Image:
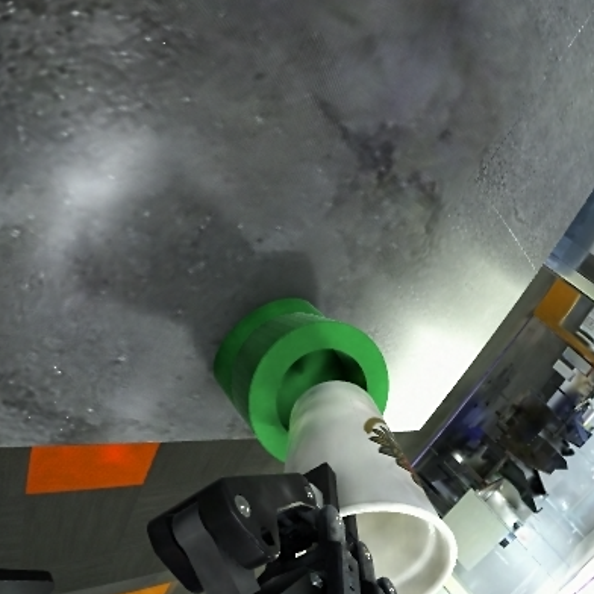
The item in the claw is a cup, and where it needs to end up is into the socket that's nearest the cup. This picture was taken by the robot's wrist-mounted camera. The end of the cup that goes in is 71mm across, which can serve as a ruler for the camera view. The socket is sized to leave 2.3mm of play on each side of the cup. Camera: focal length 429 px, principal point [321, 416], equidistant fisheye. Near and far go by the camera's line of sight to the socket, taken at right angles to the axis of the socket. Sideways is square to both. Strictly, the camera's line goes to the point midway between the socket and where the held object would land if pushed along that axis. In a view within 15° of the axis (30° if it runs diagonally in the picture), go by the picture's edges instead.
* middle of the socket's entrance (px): [323, 397]
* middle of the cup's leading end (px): [333, 419]
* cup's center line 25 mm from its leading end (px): [337, 437]
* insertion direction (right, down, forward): [-0.40, -0.32, 0.86]
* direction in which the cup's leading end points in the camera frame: [-0.08, -0.50, 0.86]
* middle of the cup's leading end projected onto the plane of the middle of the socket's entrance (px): [327, 414]
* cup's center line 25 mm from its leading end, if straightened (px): [348, 430]

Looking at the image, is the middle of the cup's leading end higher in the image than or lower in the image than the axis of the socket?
lower

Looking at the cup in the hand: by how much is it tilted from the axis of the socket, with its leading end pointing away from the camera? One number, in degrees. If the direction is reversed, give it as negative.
8

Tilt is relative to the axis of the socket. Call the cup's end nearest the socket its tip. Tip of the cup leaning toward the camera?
No

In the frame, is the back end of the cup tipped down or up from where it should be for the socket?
down

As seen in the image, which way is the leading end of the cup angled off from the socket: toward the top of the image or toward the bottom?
top

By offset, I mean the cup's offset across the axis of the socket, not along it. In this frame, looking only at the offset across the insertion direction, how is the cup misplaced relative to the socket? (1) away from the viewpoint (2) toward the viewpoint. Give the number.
1

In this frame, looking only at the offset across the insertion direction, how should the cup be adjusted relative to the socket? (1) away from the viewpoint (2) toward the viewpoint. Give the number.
2
